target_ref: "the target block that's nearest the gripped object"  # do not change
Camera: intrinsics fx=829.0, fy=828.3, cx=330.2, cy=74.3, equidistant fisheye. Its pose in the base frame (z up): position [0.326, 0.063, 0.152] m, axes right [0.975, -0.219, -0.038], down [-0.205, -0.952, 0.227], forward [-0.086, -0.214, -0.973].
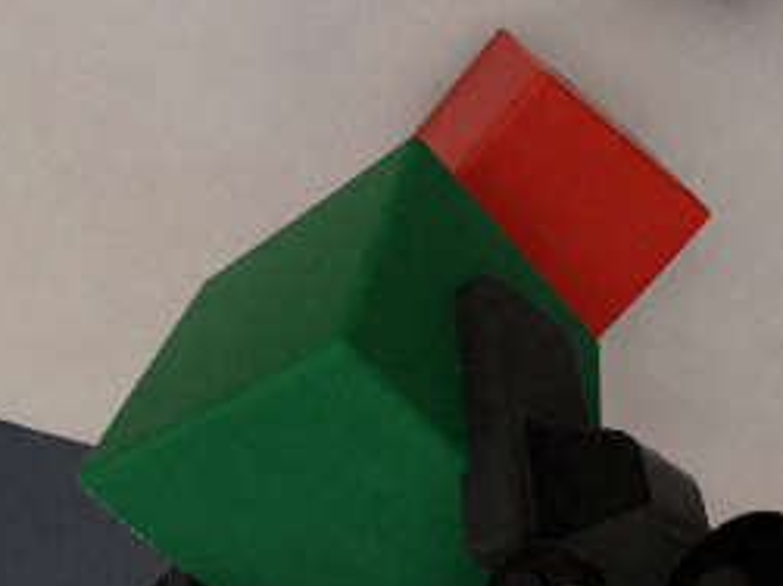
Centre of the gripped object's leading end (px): (397, 314)
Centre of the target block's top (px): (553, 241)
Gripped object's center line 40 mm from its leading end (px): (341, 491)
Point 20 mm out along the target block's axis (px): (576, 287)
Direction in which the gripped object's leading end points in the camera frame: [0.24, -0.35, 0.90]
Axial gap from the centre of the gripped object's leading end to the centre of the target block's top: 25 mm
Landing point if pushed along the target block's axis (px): (392, 252)
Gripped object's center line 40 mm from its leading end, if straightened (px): (407, 467)
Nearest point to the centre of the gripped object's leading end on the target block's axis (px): (582, 300)
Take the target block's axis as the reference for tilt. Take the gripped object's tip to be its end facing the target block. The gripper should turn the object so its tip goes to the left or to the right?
So the tip goes to the left.
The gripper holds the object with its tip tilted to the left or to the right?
The tip is tilted to the right.
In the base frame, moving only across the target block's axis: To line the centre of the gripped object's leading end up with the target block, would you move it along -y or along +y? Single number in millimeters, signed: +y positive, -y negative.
-5
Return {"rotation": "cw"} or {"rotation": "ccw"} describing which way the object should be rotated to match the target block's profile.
{"rotation": "ccw"}
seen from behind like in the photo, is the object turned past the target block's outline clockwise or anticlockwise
clockwise
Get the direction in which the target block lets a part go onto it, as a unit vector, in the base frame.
[0.00, 0.00, -1.00]
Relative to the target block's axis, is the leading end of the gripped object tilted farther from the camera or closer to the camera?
Closer
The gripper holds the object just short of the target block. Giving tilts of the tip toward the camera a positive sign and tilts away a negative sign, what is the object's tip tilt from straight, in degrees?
+4°
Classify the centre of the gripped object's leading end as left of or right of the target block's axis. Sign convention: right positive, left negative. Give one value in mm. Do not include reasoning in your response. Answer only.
-31
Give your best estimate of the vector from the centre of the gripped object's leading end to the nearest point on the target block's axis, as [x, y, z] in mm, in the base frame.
[31.5, -4.9, 0.0]
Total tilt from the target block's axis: 14°
